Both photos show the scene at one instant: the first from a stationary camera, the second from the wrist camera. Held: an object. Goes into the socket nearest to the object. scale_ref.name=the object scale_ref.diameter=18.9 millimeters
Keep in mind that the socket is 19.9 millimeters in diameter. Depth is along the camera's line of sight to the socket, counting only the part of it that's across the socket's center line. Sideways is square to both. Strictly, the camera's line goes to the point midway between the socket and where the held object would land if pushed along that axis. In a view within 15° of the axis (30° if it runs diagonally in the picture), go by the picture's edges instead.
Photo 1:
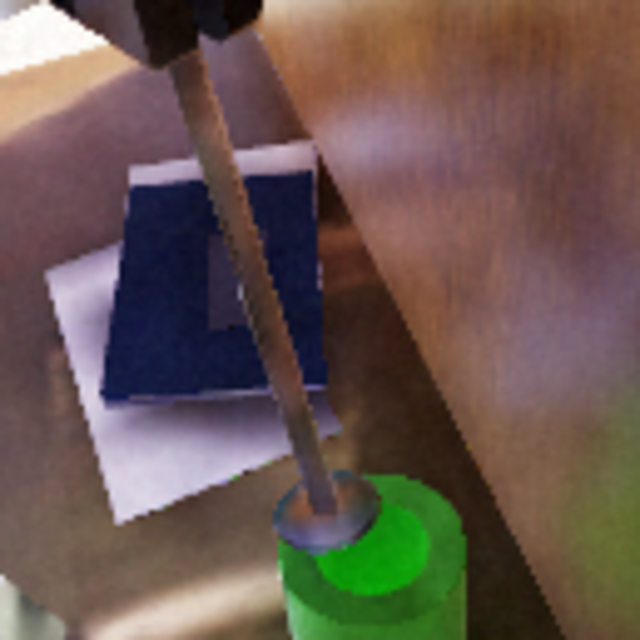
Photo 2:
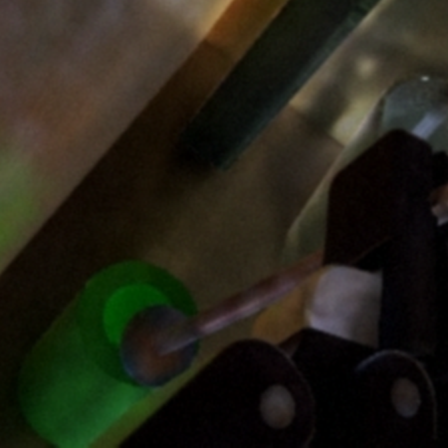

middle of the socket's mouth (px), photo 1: [371, 546]
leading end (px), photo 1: [328, 515]
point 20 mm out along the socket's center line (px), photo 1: [365, 475]
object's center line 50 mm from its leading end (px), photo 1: [253, 274]
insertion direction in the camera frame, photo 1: [0.14, 0.59, 0.79]
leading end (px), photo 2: [156, 346]
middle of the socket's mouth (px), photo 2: [142, 321]
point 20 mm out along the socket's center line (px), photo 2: [178, 283]
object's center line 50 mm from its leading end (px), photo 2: [256, 296]
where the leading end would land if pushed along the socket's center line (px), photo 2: [149, 353]
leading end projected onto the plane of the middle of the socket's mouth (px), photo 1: [330, 529]

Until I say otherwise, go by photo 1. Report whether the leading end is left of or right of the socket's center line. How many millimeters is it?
left, 6.9 mm

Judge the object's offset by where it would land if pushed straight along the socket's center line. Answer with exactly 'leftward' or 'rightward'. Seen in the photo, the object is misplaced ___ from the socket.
leftward

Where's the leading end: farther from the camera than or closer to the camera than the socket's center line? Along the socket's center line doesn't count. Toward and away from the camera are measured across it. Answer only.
farther

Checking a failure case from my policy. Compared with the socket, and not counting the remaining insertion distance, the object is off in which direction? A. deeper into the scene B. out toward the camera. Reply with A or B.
A

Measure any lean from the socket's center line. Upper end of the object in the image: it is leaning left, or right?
left

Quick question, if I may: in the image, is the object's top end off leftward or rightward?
It is off 8° leftward.

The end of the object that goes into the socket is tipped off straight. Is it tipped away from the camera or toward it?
toward

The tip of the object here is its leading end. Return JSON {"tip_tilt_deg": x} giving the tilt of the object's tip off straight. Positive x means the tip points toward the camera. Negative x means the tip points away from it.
{"tip_tilt_deg": 11}
